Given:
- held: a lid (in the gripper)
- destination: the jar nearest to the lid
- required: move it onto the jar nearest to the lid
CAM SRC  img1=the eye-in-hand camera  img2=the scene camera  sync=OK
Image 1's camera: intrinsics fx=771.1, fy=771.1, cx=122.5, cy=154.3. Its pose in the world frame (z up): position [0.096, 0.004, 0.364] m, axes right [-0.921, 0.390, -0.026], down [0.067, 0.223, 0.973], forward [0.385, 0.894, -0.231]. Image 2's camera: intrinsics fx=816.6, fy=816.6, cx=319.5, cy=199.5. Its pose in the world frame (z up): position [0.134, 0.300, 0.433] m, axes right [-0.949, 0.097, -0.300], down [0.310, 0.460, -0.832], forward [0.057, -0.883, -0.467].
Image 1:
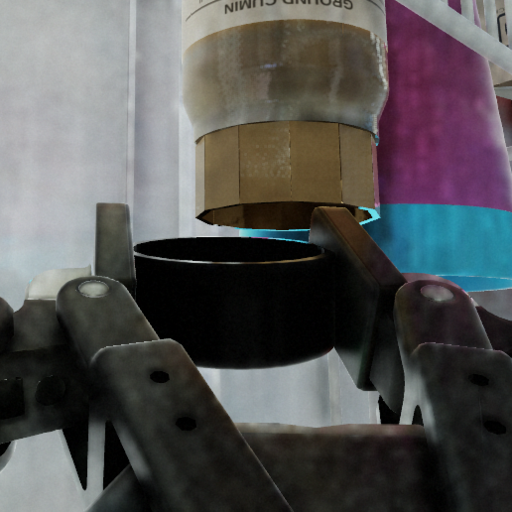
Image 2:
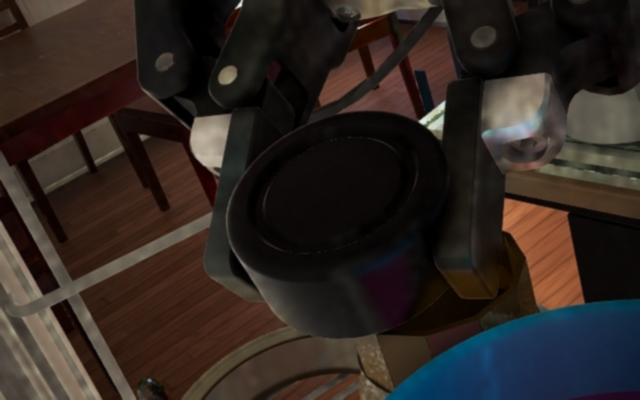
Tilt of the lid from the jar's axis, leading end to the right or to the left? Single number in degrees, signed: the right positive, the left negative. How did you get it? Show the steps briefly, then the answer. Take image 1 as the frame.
Leading end at (226, 248)
10 mm back along its center line: (227, 296)
If it were straight, that would be at (227, 296)
The difference has a component of 0.5 px to the left
At about 4.89 px/mm, that's 0.5 / 4.89 = 0.1 mm
Its rear end leans asin(0.1 / 10) = 1° that way, so its leading end points to the right
Answer: +1
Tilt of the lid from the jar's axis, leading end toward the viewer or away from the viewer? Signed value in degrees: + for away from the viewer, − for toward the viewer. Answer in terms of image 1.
-14
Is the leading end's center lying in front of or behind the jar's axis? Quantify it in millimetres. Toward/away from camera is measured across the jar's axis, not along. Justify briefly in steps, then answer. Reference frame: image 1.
Image 1: leading end at (226, 248), jar at (287, 218)
Image 2: leading end at (361, 249), jar at (429, 272)
Let g be the gap along the axis, d the offset away from image 1's camera, and s the offset to the right in image 1
s ≈ -12.5 mm
In image 1 it looks 6.0 mm out along the axis: 0.99 g + 0.15 d + 0.01 s = 6.0
In image 2 it looks 8.3 mm out along the axis: 0.82 g - 0.56 d - 0.1 s = 8.3
Solving: g = 6.6 mm, d = -2.9 mm
Answer: in front, 2.9 mm
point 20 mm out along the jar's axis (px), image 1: (289, 315)
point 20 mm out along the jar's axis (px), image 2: (404, 188)
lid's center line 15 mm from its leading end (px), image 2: (338, 199)
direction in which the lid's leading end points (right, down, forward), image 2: [0.33, 0.68, 0.66]
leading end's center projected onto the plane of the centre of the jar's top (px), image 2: (370, 275)
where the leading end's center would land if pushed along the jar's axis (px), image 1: (226, 216)
